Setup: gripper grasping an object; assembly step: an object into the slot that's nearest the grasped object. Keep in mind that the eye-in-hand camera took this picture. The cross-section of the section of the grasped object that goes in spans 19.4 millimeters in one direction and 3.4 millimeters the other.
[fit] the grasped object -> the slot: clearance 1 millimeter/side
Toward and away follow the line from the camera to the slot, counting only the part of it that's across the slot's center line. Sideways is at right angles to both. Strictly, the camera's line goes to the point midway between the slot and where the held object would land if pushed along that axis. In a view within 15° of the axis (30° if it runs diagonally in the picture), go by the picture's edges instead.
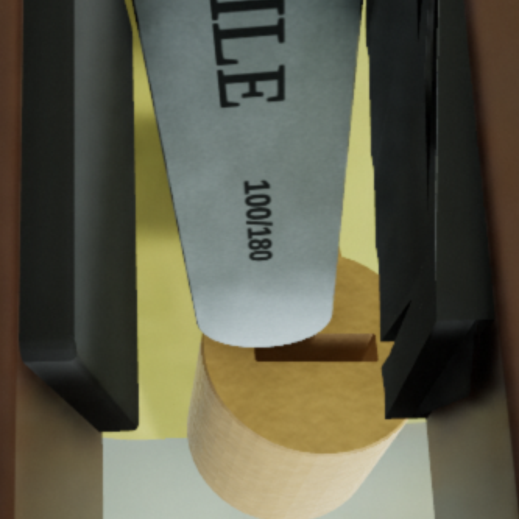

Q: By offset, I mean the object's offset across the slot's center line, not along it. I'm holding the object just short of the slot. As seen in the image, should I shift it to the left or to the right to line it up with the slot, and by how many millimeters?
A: To the right, 8.2 mm
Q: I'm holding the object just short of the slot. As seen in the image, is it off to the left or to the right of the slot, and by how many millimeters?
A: To the left, 8.2 mm
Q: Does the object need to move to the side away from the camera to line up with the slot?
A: Yes
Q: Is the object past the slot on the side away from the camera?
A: No
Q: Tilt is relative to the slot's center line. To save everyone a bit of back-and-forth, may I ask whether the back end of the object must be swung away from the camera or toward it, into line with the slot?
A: Away
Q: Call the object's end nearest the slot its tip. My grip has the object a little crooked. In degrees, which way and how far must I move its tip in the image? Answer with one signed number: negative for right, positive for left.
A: 8°
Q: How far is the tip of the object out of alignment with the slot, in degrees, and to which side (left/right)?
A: 8 degrees, right
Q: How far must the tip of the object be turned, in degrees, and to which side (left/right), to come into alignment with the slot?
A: 8 degrees, left
